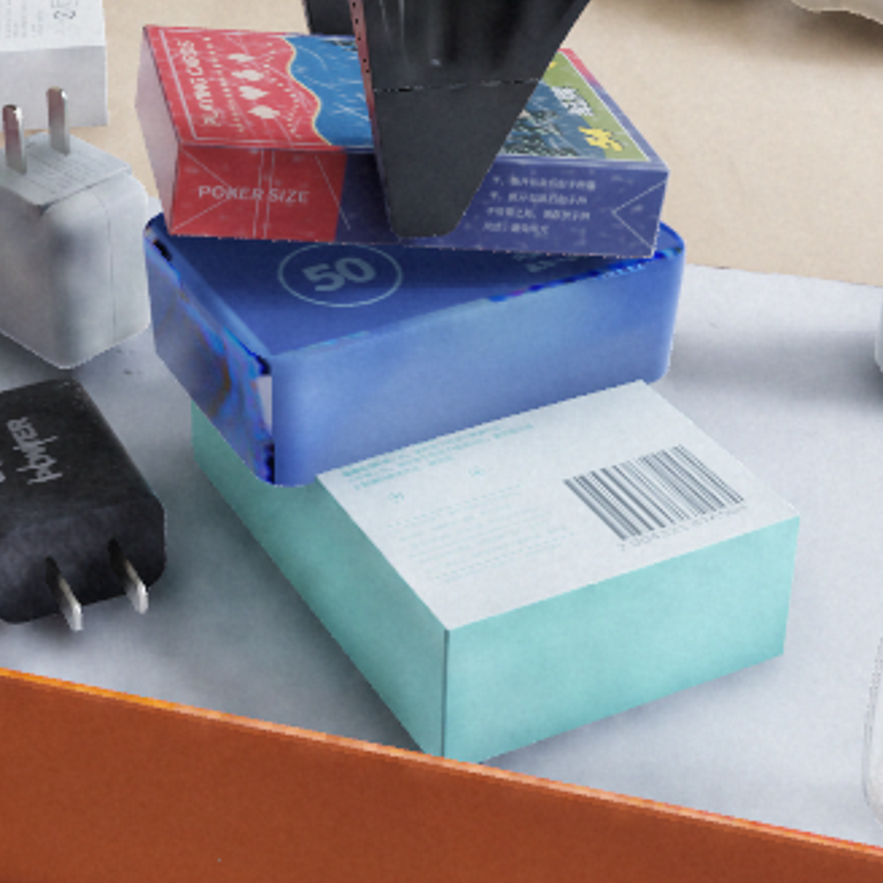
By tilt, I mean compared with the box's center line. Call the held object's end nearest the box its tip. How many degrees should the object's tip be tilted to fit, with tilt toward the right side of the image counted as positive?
7.7°
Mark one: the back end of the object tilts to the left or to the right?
right
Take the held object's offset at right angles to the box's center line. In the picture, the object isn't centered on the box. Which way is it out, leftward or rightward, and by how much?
Leftward, 5.8 mm
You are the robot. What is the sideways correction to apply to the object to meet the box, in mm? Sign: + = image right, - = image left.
+5.8 mm
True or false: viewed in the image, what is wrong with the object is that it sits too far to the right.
False
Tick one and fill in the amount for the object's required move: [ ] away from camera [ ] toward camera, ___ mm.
Toward camera, 5.1 mm
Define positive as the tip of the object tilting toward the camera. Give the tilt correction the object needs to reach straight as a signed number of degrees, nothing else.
-5.1
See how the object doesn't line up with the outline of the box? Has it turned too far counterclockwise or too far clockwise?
clockwise
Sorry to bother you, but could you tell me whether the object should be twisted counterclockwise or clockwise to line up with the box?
Counterclockwise
